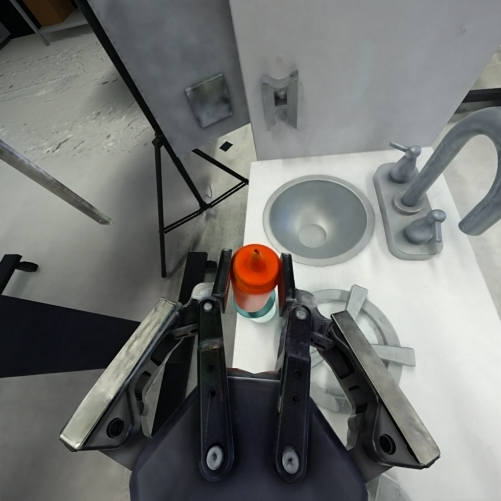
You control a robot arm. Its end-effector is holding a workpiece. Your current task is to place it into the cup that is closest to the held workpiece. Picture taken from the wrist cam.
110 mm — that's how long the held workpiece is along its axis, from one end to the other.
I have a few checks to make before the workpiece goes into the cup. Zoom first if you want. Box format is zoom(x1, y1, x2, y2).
zoom(180, 230, 310, 360)
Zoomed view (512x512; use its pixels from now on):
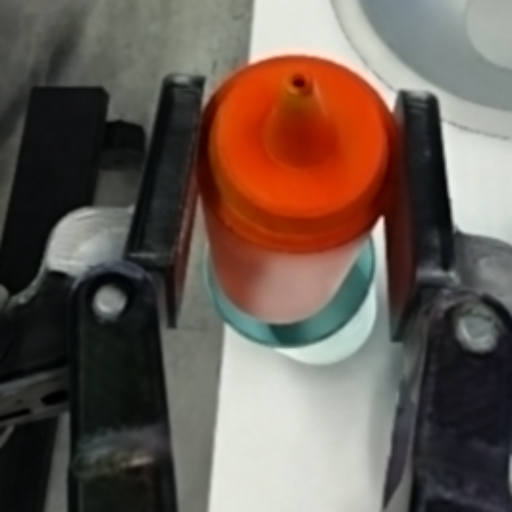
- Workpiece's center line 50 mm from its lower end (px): (288, 203)
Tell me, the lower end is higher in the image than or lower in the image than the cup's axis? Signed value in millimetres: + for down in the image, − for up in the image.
2.3
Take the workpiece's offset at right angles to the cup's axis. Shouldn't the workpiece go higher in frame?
Yes
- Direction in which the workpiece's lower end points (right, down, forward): [-0.04, 0.40, 0.92]
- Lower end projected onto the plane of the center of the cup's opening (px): (285, 266)
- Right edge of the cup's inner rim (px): (371, 254)
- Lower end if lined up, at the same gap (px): (280, 246)
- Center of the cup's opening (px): (287, 257)
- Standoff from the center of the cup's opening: 11.9 mm
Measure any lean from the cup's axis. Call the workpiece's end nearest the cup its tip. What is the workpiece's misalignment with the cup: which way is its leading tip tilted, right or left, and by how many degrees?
Left, 12 degrees
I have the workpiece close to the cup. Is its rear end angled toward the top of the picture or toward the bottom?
Bottom
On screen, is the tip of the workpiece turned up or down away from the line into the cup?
up
